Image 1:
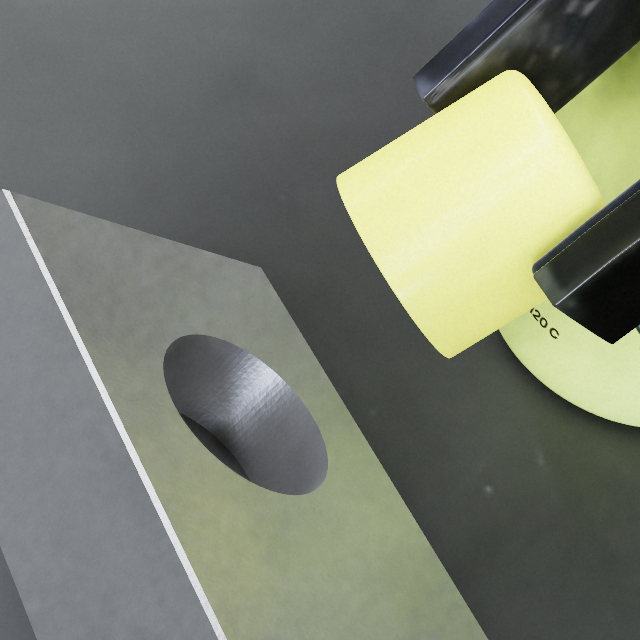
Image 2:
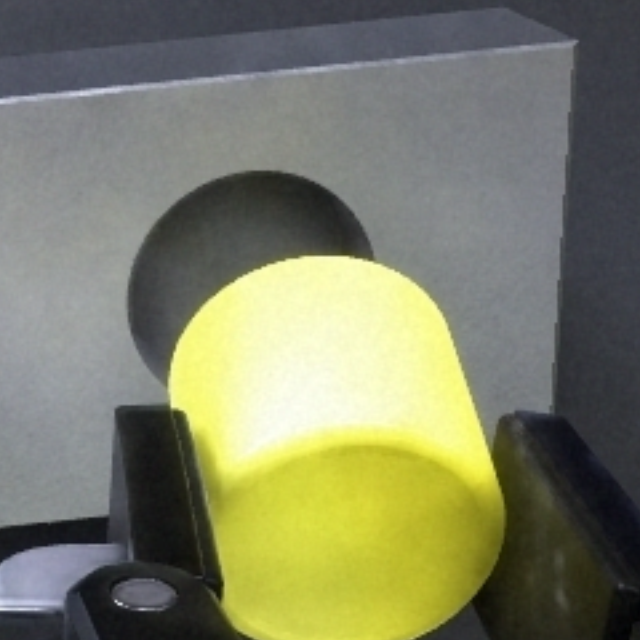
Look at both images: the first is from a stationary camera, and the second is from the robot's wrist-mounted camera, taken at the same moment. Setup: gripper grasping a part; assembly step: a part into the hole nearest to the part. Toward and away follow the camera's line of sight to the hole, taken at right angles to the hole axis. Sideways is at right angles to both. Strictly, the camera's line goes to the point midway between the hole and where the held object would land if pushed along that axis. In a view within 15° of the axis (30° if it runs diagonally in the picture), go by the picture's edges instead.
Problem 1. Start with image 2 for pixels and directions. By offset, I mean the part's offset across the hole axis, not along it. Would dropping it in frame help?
Yes
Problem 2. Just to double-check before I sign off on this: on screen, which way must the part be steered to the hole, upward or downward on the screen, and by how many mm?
Downward, 1.6 mm
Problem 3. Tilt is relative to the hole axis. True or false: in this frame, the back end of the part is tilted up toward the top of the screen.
False
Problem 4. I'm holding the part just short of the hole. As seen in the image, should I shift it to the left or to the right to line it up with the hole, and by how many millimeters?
To the right, 0.8 mm
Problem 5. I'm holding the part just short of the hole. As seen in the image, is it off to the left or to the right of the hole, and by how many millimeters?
To the left, 0.8 mm
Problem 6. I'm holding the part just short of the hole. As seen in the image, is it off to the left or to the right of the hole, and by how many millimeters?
To the left, 0.8 mm
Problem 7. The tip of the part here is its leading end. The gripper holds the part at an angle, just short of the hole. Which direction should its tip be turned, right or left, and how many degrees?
Left, 4.6 degrees
